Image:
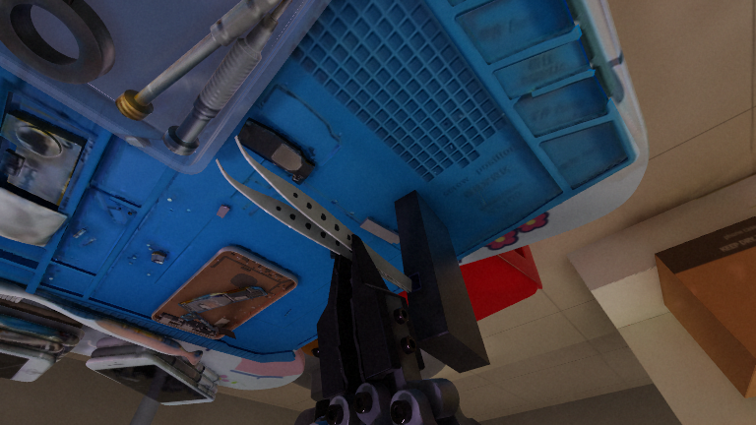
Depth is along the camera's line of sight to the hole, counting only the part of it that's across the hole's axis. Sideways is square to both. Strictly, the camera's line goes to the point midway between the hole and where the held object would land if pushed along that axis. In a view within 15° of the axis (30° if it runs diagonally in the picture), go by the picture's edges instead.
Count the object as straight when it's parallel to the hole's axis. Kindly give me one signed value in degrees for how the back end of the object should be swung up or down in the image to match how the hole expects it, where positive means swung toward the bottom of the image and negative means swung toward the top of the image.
-4°
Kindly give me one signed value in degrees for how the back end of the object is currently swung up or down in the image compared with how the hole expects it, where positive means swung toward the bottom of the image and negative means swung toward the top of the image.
+4°
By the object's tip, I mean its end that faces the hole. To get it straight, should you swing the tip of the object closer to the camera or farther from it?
farther
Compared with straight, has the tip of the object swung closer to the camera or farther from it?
closer
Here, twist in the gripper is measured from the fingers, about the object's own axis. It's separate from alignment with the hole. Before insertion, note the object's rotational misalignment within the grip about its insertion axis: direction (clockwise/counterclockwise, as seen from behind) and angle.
Clockwise, 8°
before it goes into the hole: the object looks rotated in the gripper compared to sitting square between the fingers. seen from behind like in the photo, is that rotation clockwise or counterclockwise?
clockwise
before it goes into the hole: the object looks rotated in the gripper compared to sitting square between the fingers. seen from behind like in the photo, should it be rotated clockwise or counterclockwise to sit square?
counterclockwise
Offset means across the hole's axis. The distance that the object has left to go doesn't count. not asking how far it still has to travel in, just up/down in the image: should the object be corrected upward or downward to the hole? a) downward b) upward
b
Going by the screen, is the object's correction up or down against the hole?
The correction is up on the screen.
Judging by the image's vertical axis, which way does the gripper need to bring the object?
Up
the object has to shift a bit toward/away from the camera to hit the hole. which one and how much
away, 1.9 mm
